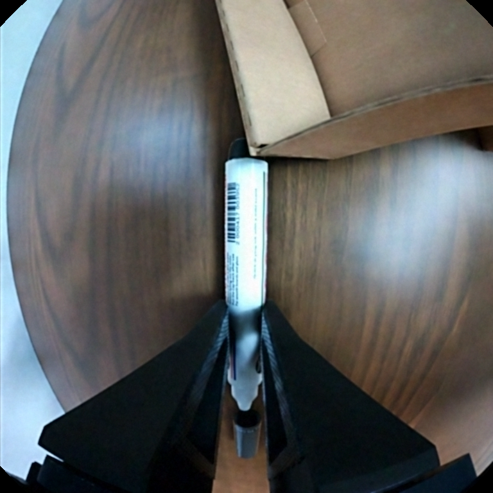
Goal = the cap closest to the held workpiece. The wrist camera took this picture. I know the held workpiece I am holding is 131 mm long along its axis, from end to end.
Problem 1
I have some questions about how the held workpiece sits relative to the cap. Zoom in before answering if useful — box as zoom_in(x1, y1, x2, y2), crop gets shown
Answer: zoom_in(210, 370, 310, 470)
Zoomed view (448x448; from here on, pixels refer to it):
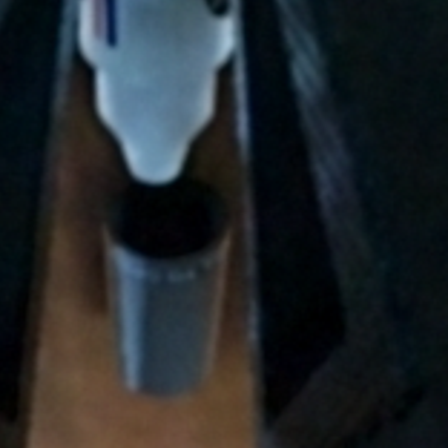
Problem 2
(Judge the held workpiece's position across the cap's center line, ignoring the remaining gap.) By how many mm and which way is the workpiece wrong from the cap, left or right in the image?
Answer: 1.5 mm left
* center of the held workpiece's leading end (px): [155, 199]
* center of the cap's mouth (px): [167, 215]
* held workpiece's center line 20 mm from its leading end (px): [156, 88]
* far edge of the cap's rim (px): [167, 177]
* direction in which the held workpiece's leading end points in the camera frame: [-0.01, 0.99, 0.13]
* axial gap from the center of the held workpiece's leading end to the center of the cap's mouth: 4.0 mm
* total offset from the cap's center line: 1.6 mm
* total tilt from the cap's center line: 0.6°
